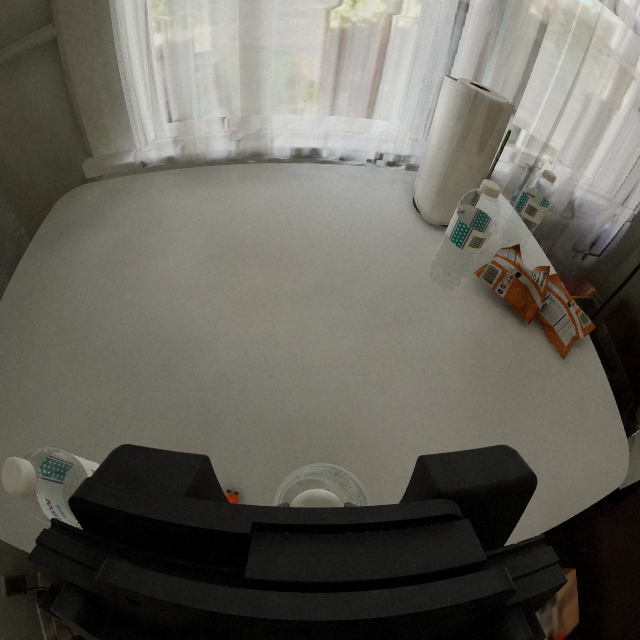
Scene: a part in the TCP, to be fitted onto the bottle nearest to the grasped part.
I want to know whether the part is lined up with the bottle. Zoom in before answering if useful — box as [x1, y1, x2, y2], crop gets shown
[240, 430, 370, 560]
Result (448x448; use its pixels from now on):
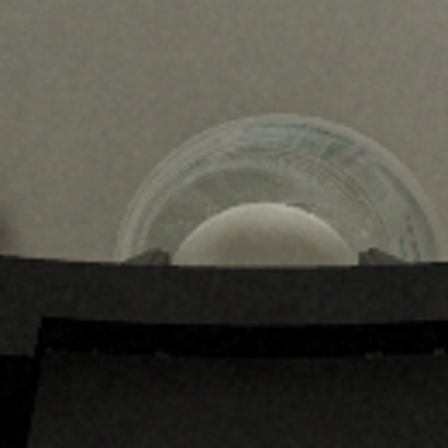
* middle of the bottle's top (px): [309, 274]
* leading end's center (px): [264, 293]
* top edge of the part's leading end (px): [264, 202]
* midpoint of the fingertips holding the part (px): [257, 273]
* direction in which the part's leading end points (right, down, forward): [-0.01, 0.47, 0.88]
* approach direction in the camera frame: [-0.08, 0.55, 0.83]
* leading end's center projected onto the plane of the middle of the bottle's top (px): [262, 292]
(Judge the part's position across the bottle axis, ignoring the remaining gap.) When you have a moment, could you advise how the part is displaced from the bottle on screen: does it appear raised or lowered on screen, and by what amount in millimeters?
Lowered, 2.9 mm
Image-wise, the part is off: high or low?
Low
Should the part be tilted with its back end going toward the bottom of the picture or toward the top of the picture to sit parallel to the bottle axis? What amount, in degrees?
Can't tell exactly from this view: probably between 32.0° up and 5.0° down. I'd look again from closer, or from another side.
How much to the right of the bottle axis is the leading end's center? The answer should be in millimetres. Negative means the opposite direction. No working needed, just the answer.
-7.0
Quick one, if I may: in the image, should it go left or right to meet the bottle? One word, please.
right
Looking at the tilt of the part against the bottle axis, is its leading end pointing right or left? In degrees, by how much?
Can't tell exactly from this view: probably between 9.0° left and 28.0° right. I'd look again from closer, or from another side.
